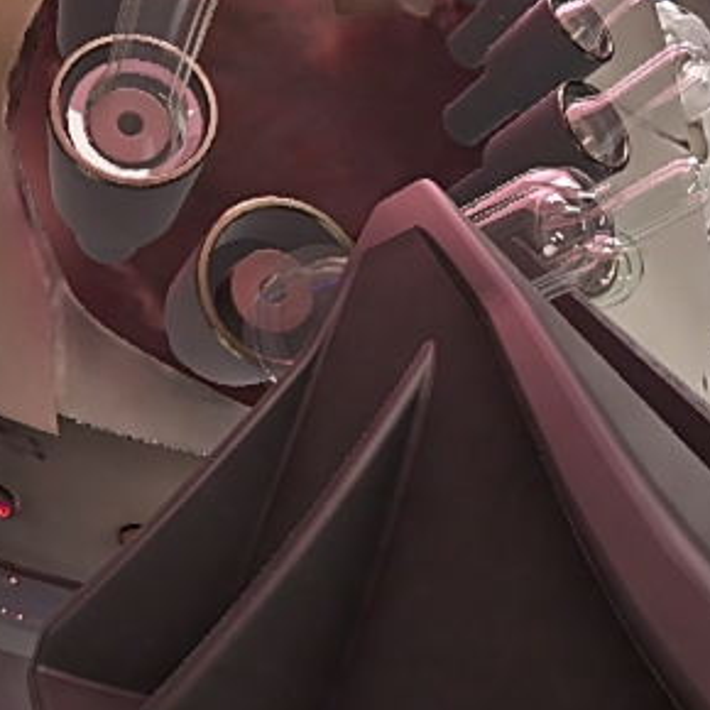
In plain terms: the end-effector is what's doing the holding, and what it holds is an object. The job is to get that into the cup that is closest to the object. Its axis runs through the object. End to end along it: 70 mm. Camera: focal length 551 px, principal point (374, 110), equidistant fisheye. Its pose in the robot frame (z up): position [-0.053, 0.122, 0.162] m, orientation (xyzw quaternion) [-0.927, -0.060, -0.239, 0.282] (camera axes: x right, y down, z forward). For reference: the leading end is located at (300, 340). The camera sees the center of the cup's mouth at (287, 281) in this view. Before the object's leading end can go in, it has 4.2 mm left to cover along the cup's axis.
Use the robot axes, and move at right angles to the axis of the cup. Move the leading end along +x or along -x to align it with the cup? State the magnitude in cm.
-x, 0.17 cm

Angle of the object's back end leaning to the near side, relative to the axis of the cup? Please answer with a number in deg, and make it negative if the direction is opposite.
-9

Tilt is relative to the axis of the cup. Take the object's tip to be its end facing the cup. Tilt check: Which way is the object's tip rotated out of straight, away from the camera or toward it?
The tip is rotated 9° toward the camera.

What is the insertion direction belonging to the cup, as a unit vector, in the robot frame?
[0.00, 0.00, -1.00]

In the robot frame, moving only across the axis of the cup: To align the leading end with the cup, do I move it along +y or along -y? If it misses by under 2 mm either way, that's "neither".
+y

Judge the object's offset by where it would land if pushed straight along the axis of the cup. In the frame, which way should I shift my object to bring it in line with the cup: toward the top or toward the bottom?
top

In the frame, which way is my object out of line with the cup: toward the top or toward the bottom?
bottom

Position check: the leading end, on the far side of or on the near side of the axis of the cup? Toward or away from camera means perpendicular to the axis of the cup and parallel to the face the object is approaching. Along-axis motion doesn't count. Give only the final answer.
near side

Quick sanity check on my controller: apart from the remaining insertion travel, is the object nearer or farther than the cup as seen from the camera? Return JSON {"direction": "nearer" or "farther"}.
{"direction": "nearer"}

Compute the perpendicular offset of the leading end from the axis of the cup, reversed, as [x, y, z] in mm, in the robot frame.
[-1.7, 13.2, 0.0]

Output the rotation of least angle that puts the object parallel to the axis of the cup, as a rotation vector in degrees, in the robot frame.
[4, -8, 0]

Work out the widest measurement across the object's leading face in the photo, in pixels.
126 px

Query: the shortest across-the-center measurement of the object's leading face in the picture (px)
107 px

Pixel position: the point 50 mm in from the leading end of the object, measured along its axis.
(490, 259)

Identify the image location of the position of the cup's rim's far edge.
(348, 250)

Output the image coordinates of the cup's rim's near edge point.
(217, 314)

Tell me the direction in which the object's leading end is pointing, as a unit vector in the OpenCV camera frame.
[-0.59, 0.51, 0.62]

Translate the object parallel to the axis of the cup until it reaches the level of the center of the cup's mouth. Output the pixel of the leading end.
(293, 343)

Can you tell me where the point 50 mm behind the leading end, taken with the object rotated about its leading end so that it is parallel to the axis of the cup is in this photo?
(451, 278)
